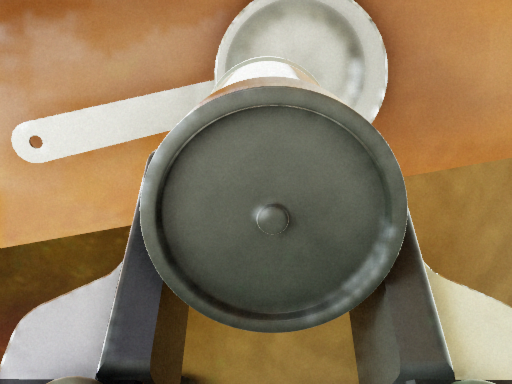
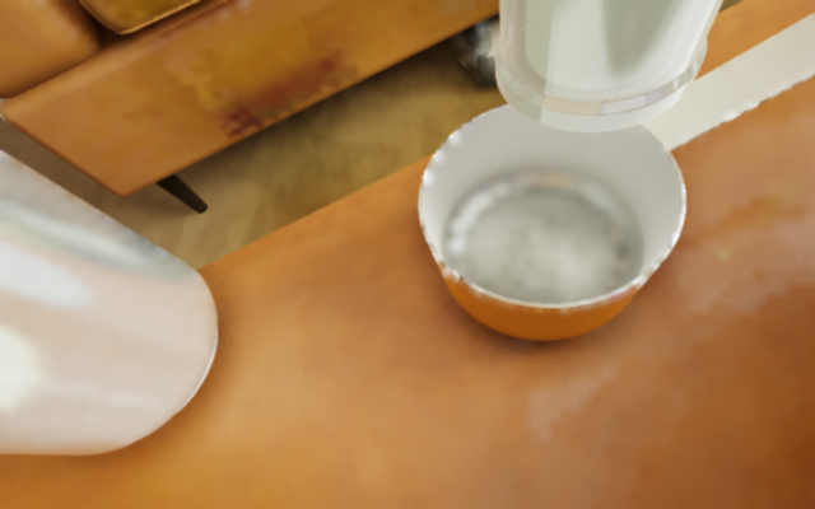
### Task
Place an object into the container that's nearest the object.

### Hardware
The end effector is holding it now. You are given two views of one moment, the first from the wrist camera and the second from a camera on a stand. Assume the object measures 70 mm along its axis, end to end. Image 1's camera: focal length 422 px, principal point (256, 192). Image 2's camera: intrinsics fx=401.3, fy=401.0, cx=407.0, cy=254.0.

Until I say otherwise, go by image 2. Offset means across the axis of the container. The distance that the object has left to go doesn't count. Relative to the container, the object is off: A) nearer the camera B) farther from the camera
B
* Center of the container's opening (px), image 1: (300, 79)
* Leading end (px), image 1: (267, 119)
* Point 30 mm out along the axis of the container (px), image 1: (312, 90)
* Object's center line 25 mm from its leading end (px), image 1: (268, 139)
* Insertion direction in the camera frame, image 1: [0.01, -0.34, 0.94]
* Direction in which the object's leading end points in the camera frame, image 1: [0.02, -0.34, 0.94]
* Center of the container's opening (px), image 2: (541, 188)
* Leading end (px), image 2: (589, 63)
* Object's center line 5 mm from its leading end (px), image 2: (595, 38)
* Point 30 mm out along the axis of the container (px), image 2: (553, 71)
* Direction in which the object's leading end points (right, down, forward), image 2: [0.22, 0.46, 0.86]
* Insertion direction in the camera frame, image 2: [0.23, 0.45, 0.86]
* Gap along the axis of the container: 20.9 mm
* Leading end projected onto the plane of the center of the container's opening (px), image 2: (574, 143)
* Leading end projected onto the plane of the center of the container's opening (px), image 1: (266, 108)
